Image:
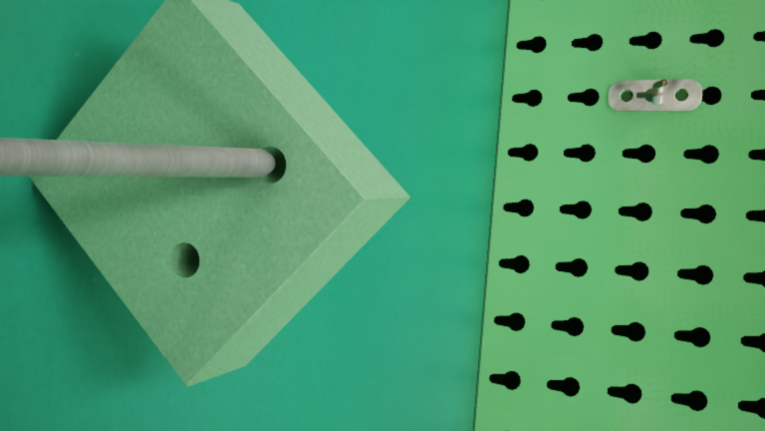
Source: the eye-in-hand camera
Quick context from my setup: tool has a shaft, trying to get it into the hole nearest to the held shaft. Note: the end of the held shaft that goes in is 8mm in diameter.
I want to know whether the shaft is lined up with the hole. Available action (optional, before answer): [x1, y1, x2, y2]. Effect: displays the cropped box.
[200, 100, 330, 230]
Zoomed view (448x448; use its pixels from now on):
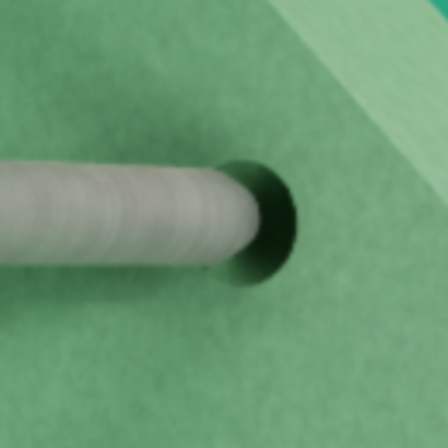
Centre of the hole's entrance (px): [241, 223]
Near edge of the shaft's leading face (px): [265, 218]
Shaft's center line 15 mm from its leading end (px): [114, 214]
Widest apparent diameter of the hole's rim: 127 px
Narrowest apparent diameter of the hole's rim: 111 px
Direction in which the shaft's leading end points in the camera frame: [0.52, -0.03, 0.85]
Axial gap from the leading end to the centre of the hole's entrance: 2.3 mm
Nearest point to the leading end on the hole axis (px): [227, 223]
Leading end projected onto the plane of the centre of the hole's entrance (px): [247, 217]
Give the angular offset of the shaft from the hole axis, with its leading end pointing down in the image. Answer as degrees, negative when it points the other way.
0
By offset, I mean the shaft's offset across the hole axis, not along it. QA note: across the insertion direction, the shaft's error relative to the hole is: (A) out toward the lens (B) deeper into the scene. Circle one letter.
A
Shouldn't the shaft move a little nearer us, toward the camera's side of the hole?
No
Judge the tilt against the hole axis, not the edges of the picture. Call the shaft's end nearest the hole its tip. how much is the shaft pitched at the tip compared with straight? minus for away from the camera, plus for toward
+9°
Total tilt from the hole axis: 9°
